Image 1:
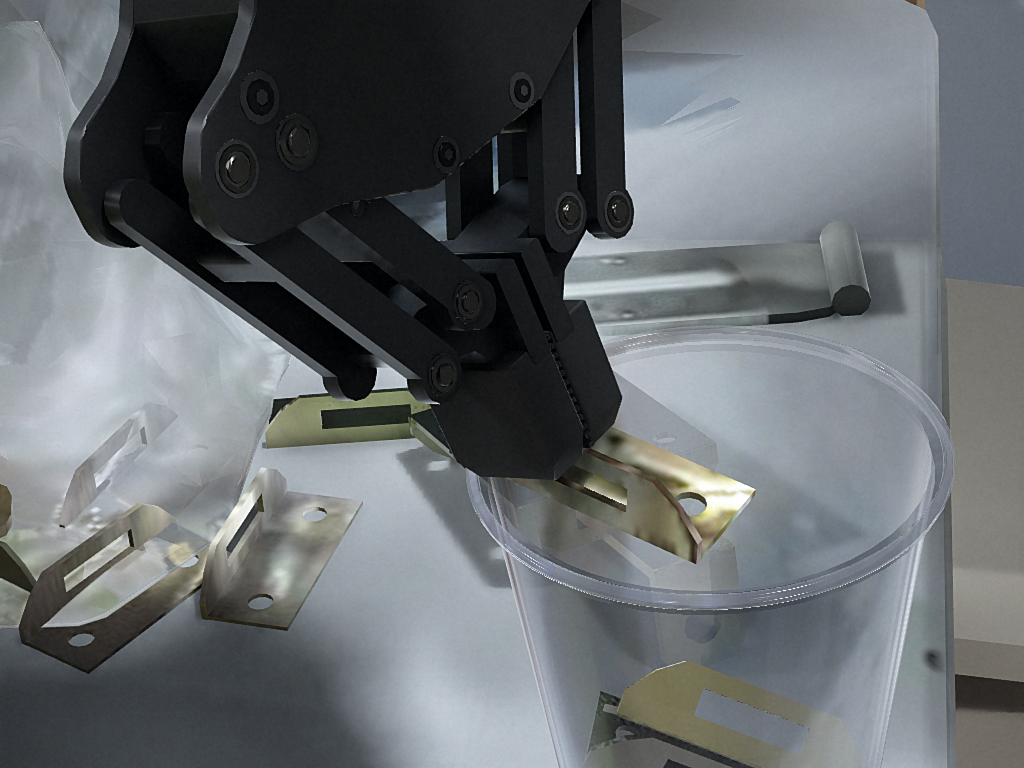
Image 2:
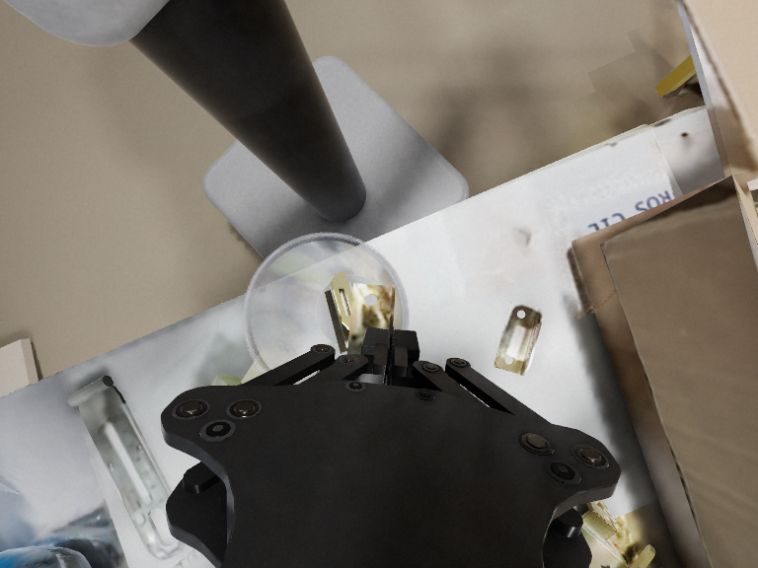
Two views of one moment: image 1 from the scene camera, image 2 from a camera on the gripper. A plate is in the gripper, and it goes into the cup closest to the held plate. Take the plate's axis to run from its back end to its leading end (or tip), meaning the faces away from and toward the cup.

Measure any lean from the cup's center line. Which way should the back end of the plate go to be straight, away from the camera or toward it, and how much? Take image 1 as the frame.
Away from the camera, 8.3 degrees.
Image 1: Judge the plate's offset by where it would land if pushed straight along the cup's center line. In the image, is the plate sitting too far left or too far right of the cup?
Left
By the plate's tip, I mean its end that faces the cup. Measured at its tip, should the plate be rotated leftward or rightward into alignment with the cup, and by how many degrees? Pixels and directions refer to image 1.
Rightward, 4.7°
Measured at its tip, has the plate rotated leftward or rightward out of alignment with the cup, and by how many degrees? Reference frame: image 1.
Leftward, 4.7°
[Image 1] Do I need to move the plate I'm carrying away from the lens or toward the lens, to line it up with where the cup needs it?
I need to move it away from the lens.
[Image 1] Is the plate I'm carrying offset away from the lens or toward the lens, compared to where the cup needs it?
It's offset toward the lens.
